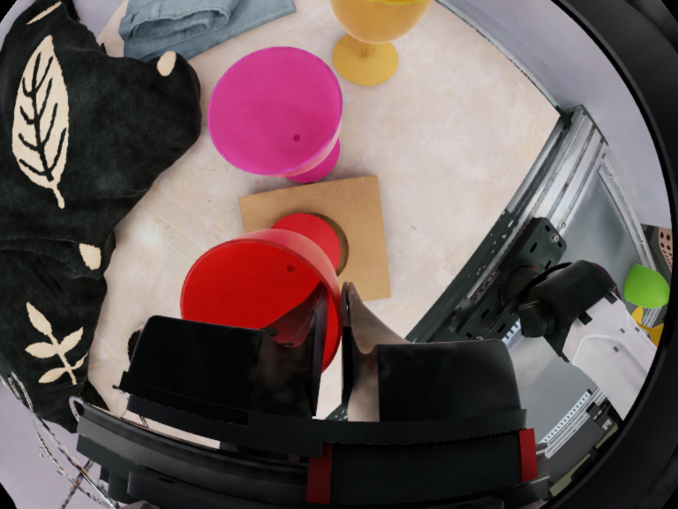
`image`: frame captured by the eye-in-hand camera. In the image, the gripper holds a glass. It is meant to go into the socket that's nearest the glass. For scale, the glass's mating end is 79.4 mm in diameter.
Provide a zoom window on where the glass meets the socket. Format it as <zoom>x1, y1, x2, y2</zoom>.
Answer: <zoom>230, 190, 400, 360</zoom>
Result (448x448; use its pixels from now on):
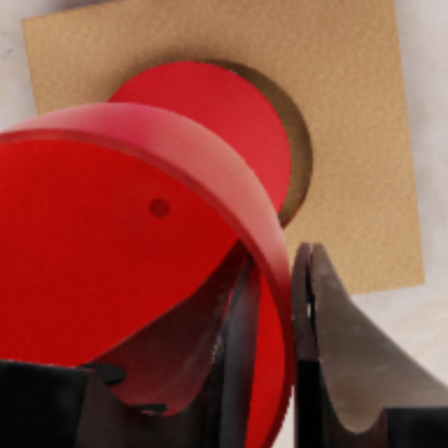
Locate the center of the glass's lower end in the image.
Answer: [188, 164]
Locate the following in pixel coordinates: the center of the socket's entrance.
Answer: [211, 160]
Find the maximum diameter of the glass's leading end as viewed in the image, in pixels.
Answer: 203
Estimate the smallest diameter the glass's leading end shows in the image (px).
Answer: 196
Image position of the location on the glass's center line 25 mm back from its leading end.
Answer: [178, 178]
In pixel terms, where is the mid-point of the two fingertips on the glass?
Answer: [279, 232]
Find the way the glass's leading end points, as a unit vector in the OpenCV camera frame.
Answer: [0.01, -0.22, 0.98]
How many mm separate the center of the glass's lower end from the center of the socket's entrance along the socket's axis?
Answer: Unclear from nearly end-on: roughly 0 to 23 mm. A side view would help.
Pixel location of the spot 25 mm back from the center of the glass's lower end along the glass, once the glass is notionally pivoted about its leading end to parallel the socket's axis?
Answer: [179, 178]
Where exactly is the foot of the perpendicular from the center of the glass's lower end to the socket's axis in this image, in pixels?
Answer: [208, 167]
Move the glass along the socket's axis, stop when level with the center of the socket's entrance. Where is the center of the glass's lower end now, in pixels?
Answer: [192, 157]
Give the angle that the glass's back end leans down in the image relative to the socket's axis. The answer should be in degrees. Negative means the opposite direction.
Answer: 0
